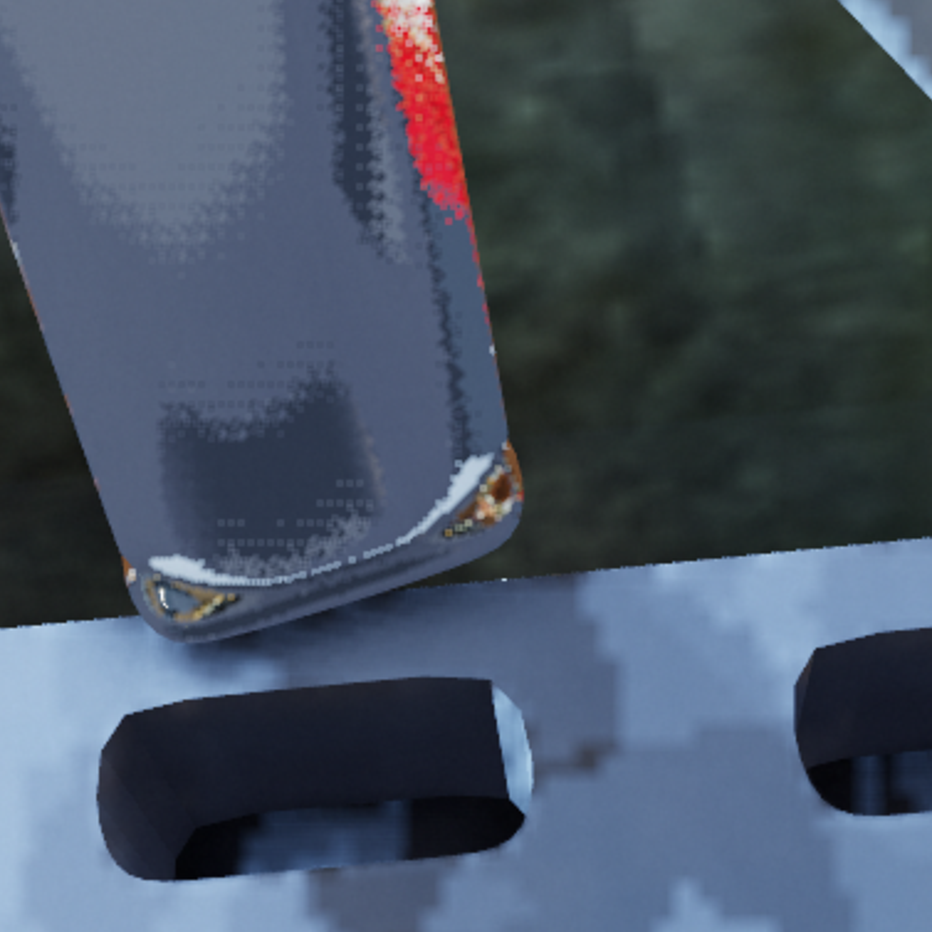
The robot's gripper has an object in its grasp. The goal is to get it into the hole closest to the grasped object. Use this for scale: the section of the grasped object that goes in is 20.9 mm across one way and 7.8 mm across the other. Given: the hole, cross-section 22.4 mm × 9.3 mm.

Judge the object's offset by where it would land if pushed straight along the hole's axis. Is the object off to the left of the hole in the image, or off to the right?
It's off to the right.
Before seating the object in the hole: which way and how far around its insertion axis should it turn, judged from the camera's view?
clockwise 12°
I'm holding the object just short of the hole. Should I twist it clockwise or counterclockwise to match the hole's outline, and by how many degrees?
Clockwise, 12 degrees.
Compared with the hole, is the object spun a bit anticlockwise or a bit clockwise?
anticlockwise
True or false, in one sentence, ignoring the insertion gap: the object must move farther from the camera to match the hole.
False, it must not move farther from the camera.
